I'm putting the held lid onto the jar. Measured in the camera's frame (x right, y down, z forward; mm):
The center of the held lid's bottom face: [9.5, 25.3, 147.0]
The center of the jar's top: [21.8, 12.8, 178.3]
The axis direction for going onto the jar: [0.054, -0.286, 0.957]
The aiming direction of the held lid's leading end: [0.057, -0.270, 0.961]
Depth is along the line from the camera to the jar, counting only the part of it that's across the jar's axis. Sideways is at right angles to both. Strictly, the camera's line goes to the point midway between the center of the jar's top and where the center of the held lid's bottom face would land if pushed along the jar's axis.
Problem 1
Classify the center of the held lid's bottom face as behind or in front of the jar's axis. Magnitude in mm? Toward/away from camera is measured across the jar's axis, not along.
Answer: behind, 1.7 mm
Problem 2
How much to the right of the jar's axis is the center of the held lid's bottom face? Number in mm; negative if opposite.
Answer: -10.8
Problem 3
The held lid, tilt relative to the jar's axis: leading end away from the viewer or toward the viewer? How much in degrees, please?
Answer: away, 1°
